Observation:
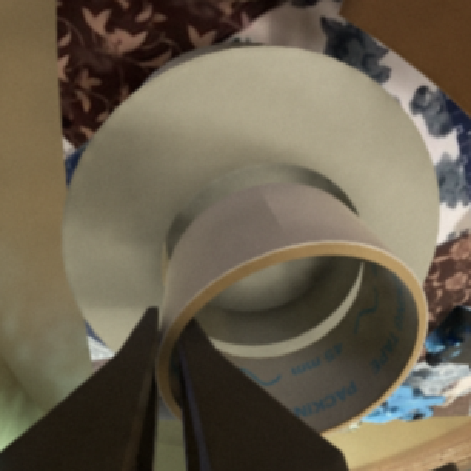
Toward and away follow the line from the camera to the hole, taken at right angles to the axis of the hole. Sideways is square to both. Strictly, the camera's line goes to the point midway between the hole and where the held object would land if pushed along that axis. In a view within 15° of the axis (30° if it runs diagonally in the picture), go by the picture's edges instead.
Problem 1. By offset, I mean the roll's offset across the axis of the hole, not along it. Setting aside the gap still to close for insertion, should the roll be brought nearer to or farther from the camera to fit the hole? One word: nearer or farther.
nearer
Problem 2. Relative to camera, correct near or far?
Near
